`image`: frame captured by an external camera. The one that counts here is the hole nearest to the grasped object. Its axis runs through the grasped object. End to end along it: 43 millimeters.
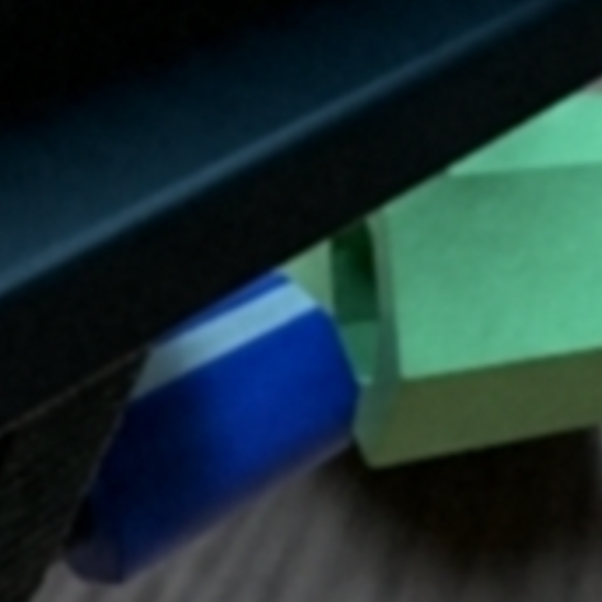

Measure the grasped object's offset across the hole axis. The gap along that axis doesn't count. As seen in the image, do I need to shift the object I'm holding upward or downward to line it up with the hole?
upward
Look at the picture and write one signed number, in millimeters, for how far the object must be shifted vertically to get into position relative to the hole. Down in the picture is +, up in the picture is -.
-6 mm
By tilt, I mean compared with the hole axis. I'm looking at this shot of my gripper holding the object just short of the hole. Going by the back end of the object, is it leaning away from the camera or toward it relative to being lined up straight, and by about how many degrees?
Toward the camera, 19°
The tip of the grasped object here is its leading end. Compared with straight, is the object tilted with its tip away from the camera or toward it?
It's tilted with its tip away from the camera.
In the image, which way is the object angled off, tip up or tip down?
Tip up
